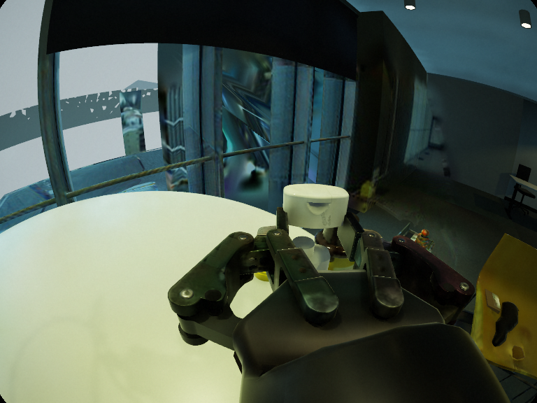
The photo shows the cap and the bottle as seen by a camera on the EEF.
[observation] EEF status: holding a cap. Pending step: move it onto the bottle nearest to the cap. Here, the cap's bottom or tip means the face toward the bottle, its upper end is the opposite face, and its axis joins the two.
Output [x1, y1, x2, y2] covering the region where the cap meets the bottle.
[270, 170, 370, 270]
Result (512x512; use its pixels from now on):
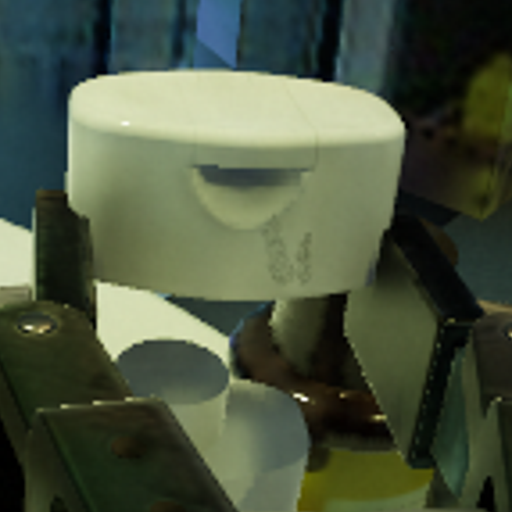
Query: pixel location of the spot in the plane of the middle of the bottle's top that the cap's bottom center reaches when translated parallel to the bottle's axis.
(208, 373)
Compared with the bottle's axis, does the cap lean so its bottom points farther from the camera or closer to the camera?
Closer
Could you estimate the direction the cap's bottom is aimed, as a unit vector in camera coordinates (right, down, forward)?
[-0.02, 0.93, 0.36]
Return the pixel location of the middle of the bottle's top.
(171, 369)
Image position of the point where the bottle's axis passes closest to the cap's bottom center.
(184, 249)
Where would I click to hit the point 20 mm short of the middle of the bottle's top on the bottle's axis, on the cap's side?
(183, 256)
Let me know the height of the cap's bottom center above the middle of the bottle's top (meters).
0.0211 m
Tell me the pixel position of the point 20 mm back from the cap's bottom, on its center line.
(237, 122)
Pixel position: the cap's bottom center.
(223, 253)
